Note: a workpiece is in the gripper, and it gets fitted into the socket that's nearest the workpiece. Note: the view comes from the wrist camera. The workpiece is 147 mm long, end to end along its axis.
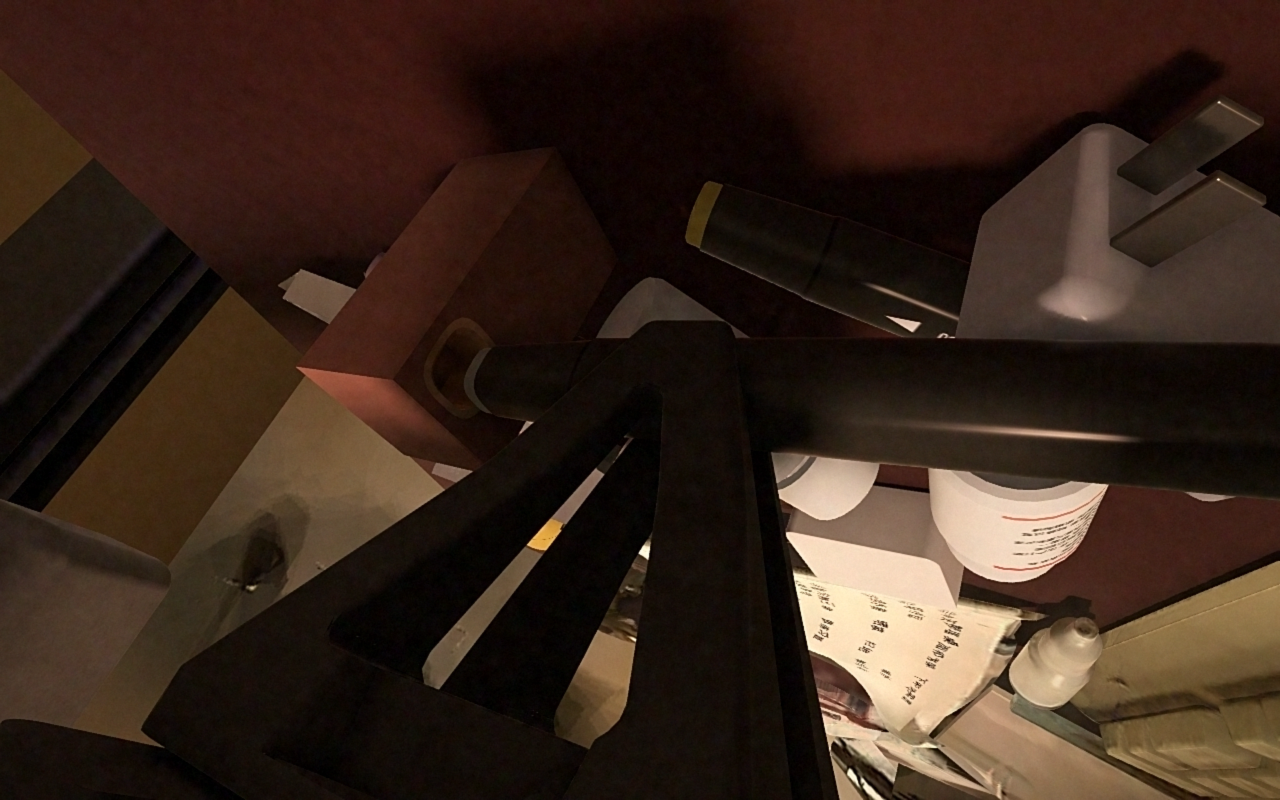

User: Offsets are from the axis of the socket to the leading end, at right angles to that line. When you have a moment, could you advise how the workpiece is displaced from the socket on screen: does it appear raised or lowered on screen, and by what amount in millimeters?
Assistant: Lowered, 1.8 mm

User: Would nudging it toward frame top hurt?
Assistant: No

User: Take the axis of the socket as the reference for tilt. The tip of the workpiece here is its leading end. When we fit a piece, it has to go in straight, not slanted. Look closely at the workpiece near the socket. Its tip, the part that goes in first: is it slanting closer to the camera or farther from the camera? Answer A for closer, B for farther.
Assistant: A

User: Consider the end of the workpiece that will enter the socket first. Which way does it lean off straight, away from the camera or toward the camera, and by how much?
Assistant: Toward the camera, 3°

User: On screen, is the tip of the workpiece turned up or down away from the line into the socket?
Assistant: down

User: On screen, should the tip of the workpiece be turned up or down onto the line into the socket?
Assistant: up

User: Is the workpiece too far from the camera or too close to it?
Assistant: Too far from the camera, by 2.6 mm.
